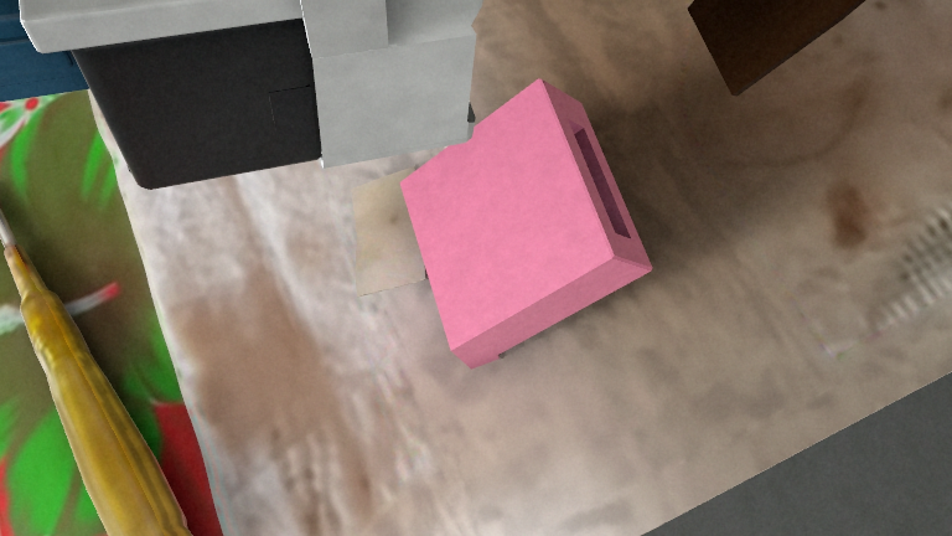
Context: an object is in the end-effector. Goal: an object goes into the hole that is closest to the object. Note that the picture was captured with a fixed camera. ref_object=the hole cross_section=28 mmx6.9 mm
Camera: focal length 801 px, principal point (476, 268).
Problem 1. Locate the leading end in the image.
(711, 51)
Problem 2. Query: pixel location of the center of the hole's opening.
(598, 177)
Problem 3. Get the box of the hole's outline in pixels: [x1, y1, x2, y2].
[567, 118, 631, 239]
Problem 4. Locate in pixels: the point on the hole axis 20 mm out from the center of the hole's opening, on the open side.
(682, 124)
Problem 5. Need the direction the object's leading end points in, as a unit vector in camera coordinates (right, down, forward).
[-0.52, 0.48, 0.71]
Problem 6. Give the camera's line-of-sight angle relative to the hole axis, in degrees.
71.4°
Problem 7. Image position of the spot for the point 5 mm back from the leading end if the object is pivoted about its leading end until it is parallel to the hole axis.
(737, 33)
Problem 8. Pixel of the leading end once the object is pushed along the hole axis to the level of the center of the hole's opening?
(557, 155)
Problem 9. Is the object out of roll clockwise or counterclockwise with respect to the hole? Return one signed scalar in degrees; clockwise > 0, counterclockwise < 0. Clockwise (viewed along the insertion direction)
0.3
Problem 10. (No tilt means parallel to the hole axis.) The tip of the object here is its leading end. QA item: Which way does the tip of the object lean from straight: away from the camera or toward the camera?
The tip leans 15.7° away from the camera.
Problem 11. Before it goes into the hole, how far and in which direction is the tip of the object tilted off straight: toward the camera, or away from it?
15.7° away from the camera
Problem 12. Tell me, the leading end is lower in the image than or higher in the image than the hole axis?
Higher
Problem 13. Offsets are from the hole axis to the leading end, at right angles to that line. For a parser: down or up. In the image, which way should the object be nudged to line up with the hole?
down
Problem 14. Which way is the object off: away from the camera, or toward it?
toward
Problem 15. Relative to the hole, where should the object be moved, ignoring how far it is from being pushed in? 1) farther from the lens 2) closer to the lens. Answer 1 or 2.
1
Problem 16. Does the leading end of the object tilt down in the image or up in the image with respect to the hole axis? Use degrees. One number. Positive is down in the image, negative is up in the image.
8.3
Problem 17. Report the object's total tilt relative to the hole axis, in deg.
17.7°
